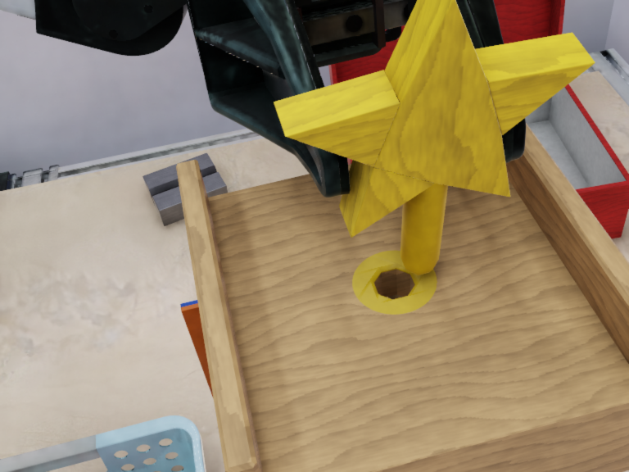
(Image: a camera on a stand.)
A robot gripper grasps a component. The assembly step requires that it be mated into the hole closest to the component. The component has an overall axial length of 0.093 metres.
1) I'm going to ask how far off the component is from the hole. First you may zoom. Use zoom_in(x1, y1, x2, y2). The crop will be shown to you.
zoom_in(320, 180, 490, 350)
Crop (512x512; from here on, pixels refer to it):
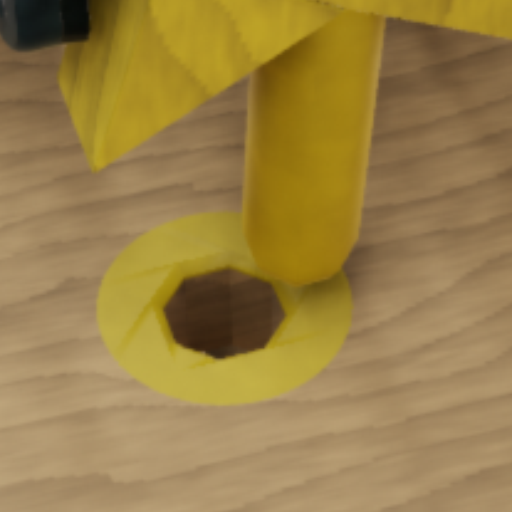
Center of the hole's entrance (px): [223, 304]
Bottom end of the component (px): [298, 251]
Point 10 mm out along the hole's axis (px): [220, 232]
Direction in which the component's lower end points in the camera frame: [0.06, 0.59, 0.80]
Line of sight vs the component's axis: 34.5°
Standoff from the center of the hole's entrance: 3.4 mm
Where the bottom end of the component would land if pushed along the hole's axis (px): [298, 274]
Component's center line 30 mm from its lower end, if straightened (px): [296, 13]
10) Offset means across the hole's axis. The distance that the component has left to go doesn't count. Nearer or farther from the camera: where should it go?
nearer
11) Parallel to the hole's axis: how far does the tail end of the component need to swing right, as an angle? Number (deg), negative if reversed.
-2.9
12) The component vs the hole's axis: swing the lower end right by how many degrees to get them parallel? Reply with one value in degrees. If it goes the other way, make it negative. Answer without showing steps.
2.9
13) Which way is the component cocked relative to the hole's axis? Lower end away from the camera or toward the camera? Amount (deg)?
Away, 7.6°
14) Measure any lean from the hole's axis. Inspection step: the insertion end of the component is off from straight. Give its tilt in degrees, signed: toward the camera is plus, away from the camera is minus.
-7.6°
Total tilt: 8.2°
